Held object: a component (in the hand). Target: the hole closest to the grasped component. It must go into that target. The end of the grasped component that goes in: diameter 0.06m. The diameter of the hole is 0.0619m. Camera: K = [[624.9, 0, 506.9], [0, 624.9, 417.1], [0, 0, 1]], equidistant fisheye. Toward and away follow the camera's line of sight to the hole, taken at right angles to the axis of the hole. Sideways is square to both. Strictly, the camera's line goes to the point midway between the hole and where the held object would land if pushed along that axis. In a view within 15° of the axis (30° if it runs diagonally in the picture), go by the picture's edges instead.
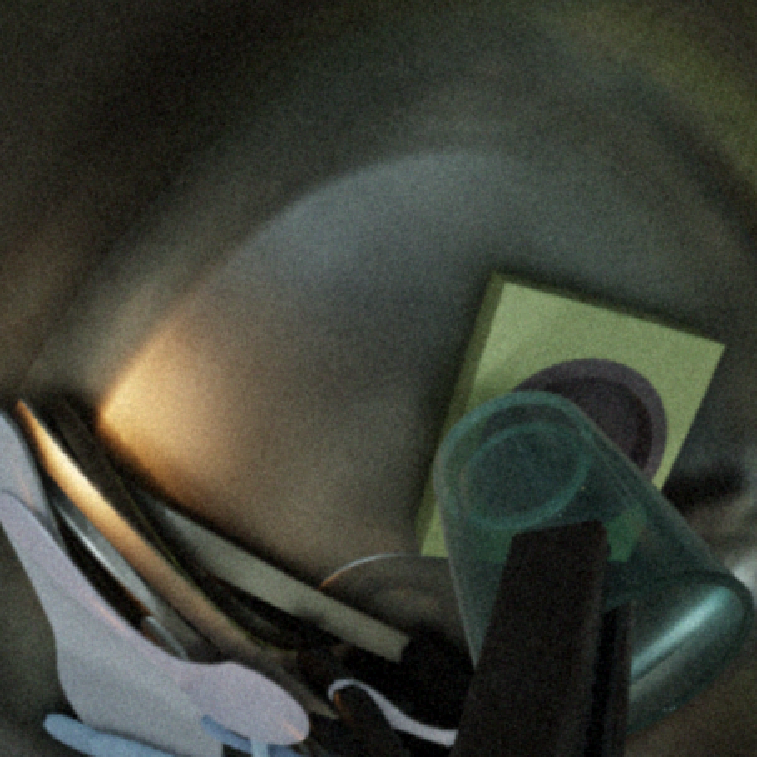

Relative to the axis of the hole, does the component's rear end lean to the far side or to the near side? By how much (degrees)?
Far side, 7.7°
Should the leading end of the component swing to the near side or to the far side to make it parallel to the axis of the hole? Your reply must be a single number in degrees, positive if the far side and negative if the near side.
7.7
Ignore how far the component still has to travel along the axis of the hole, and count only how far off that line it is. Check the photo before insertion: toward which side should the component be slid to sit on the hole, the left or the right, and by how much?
The right, 20.0 mm
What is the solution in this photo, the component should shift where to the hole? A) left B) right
B
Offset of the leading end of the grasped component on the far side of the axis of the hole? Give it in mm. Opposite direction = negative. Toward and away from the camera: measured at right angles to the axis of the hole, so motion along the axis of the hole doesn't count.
-15.7
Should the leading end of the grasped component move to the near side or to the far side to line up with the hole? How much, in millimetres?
Far side, 15.7 mm
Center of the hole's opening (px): (576, 454)
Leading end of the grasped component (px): (514, 460)
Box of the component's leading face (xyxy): [432, 388, 590, 523]
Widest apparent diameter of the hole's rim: 169 px
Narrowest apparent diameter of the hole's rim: 135 px
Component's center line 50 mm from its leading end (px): (568, 563)
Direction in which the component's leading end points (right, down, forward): [-0.30, -0.54, 0.79]
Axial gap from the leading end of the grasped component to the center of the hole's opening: 5.9 mm
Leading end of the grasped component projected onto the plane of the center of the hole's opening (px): (509, 452)
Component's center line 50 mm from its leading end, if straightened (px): (559, 549)
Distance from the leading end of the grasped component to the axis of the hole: 25.5 mm
